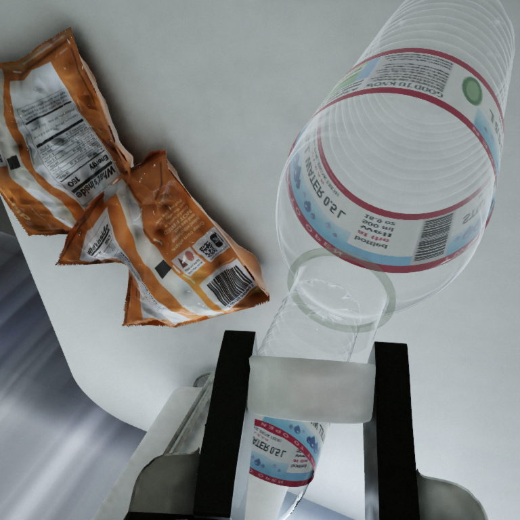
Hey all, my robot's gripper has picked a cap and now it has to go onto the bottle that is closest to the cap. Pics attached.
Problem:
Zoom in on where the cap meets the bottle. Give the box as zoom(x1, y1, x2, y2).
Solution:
zoom(180, 260, 410, 490)
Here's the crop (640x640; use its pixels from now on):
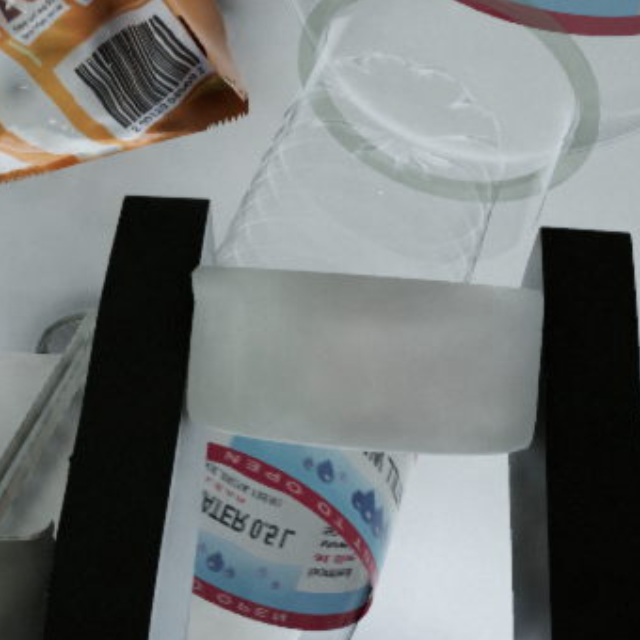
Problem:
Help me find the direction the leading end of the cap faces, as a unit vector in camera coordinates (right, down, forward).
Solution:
[0.07, -0.97, 0.21]
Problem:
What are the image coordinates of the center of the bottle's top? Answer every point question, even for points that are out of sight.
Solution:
[410, 172]
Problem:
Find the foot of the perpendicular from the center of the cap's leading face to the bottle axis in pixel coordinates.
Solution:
[366, 280]
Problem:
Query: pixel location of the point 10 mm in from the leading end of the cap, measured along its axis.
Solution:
[358, 411]
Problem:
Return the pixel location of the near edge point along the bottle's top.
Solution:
[445, 85]
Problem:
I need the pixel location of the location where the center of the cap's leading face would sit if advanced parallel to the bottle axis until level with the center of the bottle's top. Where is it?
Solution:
[408, 171]
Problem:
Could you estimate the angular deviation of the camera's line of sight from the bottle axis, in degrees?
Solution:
49 degrees
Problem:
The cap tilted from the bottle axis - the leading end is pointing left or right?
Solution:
left
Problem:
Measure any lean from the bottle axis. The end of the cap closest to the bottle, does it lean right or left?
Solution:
It leans left.
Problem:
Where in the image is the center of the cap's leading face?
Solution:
[364, 279]
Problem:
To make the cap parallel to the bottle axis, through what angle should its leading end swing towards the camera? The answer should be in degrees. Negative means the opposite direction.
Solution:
-35
